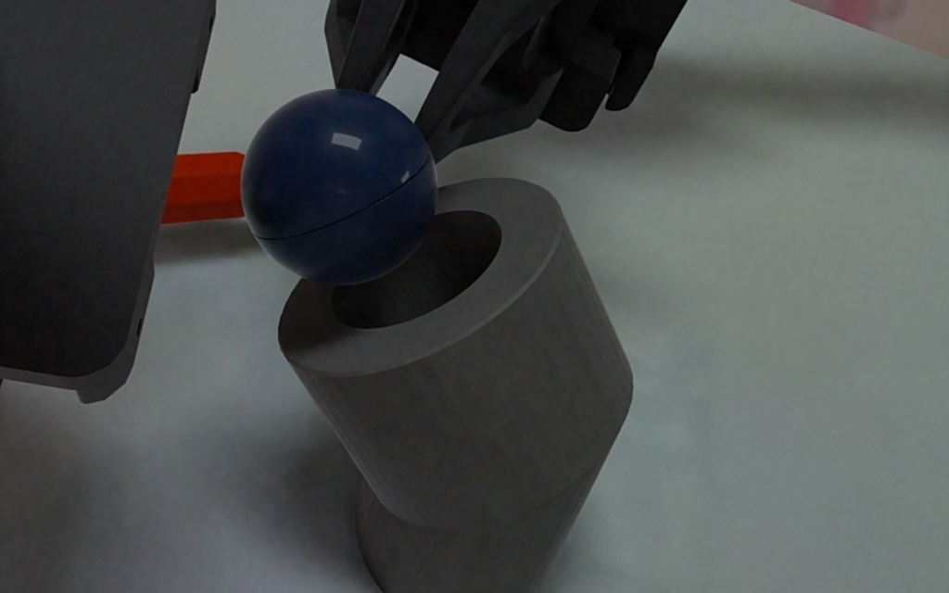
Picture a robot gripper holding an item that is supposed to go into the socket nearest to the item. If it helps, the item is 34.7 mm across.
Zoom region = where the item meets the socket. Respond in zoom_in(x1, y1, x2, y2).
zoom_in(190, 70, 590, 470)
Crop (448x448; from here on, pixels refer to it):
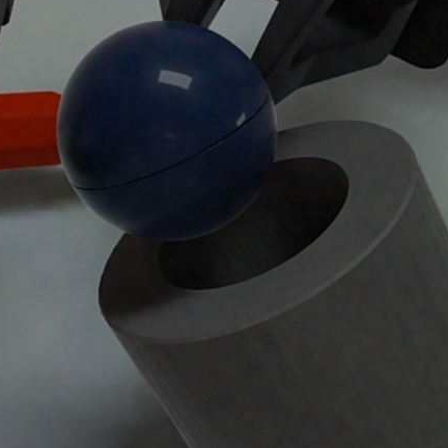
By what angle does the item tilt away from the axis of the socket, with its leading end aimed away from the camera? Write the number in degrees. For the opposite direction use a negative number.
-6
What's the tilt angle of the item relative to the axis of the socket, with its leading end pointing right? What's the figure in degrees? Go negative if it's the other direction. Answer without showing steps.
-3
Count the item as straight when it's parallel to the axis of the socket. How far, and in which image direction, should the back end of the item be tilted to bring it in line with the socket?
3° to the left
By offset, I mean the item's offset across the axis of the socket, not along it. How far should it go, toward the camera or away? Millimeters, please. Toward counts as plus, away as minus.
-2 mm
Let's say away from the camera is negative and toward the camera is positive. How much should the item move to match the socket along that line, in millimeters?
-2 mm
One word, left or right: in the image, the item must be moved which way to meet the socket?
right
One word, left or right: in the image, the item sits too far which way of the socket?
left
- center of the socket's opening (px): [252, 220]
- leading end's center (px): [213, 223]
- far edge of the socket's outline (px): [228, 180]
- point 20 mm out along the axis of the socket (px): [199, 122]
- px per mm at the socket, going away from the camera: 2.8
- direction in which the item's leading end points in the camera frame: [0.37, 0.83, 0.41]
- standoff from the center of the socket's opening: 0.4 cm
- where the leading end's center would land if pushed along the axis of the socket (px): [223, 242]
